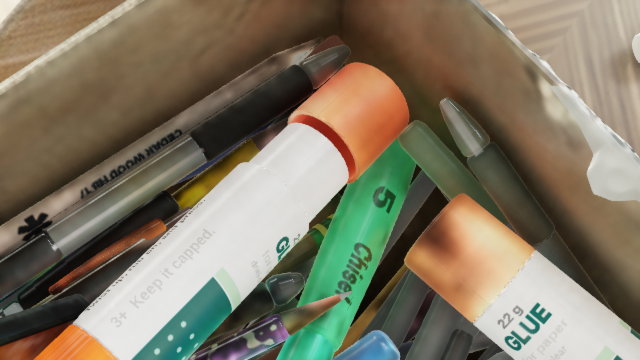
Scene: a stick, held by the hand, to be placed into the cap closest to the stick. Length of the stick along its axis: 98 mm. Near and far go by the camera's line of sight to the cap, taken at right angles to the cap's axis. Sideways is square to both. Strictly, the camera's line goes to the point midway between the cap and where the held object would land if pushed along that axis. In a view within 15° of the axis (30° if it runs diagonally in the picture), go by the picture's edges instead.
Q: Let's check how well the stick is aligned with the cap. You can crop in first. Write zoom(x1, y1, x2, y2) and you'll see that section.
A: zoom(40, 0, 400, 360)
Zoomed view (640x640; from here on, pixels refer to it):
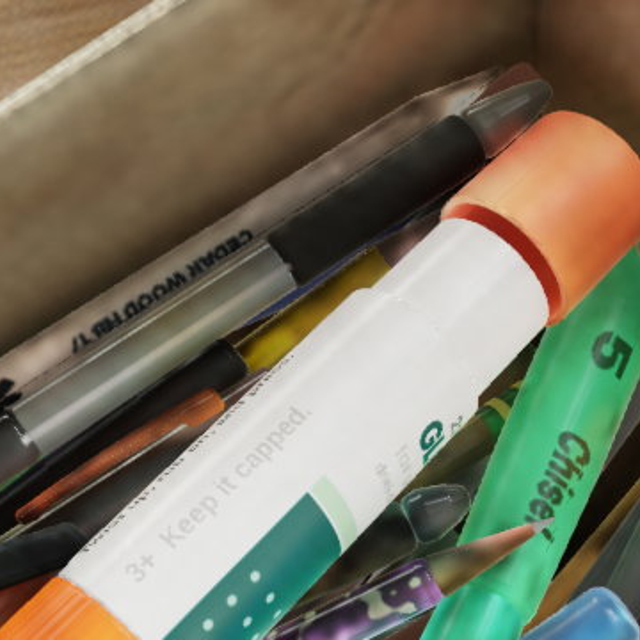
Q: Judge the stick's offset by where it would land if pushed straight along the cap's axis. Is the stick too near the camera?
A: No
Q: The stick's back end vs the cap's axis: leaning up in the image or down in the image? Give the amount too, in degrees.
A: down, 1°
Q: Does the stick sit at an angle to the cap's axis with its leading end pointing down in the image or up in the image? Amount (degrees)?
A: up, 1°
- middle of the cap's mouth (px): [501, 264]
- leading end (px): [490, 276]
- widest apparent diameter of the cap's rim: 151 px
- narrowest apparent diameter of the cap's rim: 71 px
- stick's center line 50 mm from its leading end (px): [274, 492]
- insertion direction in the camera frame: [0.63, -0.63, 0.45]
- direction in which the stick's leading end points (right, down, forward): [0.62, -0.64, 0.45]
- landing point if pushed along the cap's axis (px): [499, 267]
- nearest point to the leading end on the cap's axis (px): [493, 272]
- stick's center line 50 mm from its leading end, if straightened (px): [270, 489]
